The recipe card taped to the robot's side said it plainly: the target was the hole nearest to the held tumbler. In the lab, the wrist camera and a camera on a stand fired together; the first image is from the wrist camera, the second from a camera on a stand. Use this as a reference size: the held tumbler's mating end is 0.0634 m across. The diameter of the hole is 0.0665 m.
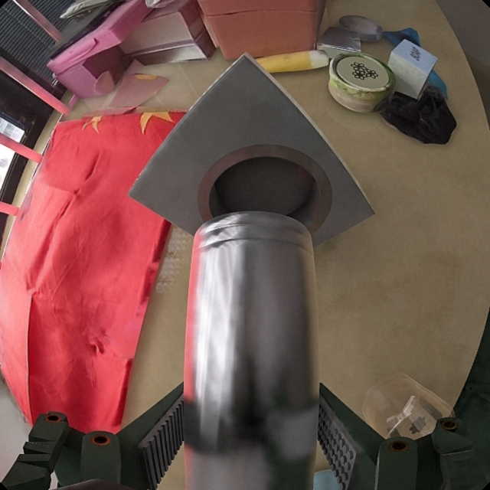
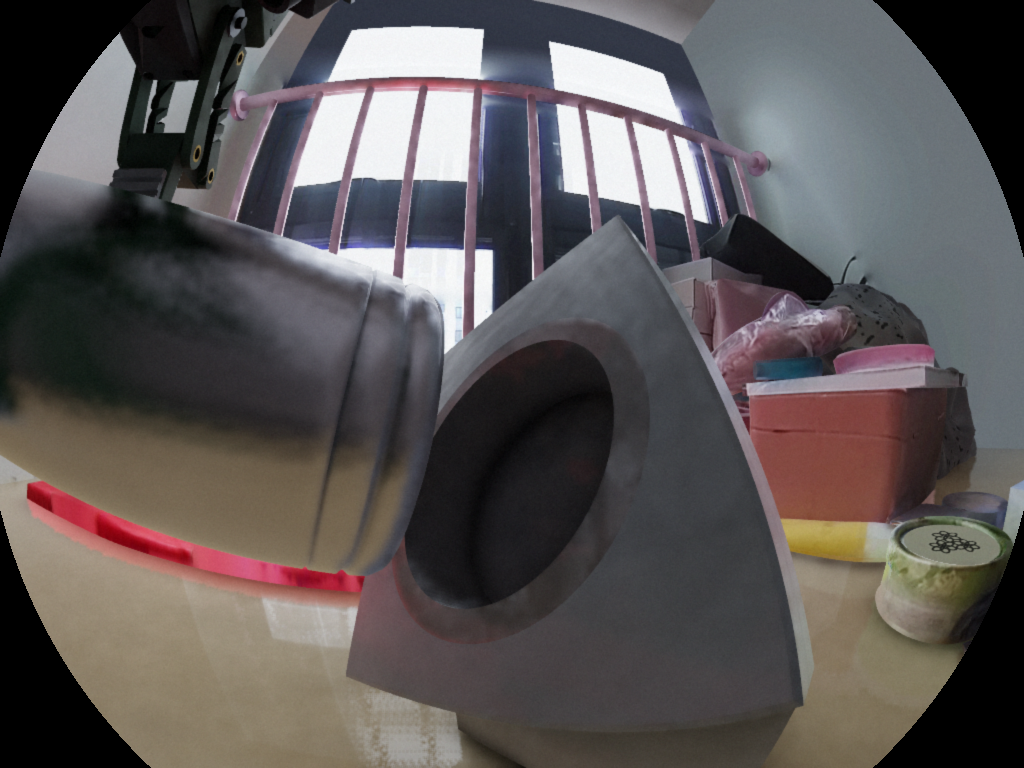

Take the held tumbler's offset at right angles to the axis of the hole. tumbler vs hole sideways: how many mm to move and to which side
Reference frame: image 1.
7.6 mm, right
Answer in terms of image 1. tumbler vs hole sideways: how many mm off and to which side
7.6 mm, left
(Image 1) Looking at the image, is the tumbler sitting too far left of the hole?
Yes
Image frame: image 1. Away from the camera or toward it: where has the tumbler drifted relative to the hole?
Away from it
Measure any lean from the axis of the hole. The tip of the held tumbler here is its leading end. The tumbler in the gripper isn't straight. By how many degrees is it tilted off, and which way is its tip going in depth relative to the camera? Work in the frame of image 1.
17°, tip toward the camera
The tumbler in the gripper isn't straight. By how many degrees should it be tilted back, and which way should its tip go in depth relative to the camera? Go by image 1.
17°, tip away from the camera
